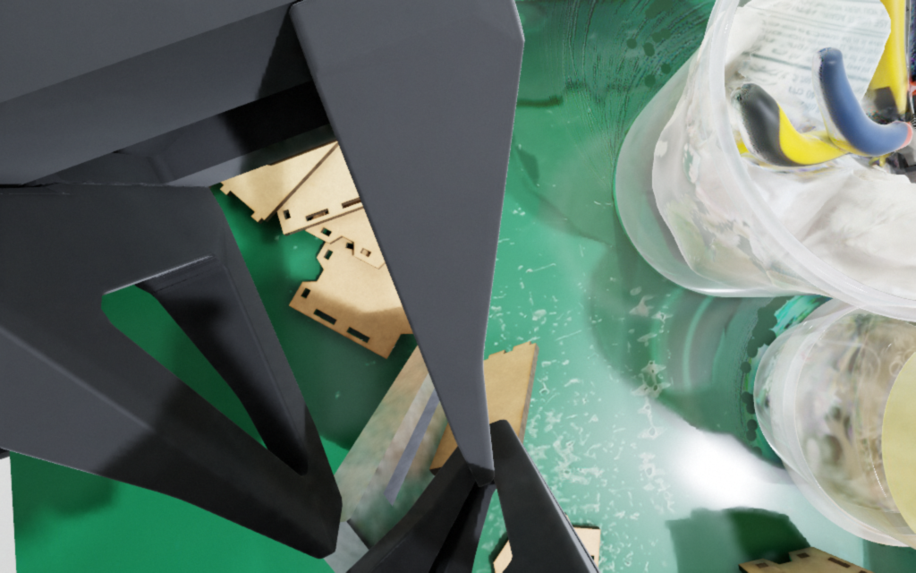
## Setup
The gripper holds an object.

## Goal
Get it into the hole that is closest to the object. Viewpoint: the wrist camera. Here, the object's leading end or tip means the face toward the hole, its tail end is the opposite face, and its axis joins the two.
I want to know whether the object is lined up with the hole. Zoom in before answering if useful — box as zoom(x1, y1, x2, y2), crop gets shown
zoom(290, 273, 590, 573)
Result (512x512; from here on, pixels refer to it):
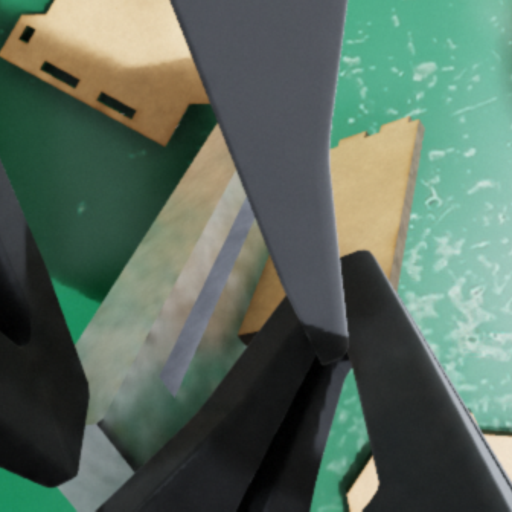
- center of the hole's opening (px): (229, 252)
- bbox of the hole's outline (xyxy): [159, 155, 276, 398]
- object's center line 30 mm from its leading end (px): (403, 202)
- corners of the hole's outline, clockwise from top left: (266, 155), (276, 170), (174, 398), (159, 376)
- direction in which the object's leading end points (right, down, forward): [-0.81, 0.37, 0.45]
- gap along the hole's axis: 2 mm
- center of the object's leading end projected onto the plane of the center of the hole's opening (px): (272, 239)
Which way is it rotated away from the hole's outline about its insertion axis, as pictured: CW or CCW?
CCW
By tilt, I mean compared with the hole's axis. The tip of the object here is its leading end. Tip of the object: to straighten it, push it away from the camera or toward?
Toward
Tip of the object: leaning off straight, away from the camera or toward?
Away
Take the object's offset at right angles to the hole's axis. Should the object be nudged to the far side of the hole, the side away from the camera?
No
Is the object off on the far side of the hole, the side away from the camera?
Yes
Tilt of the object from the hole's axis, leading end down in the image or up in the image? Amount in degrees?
0°
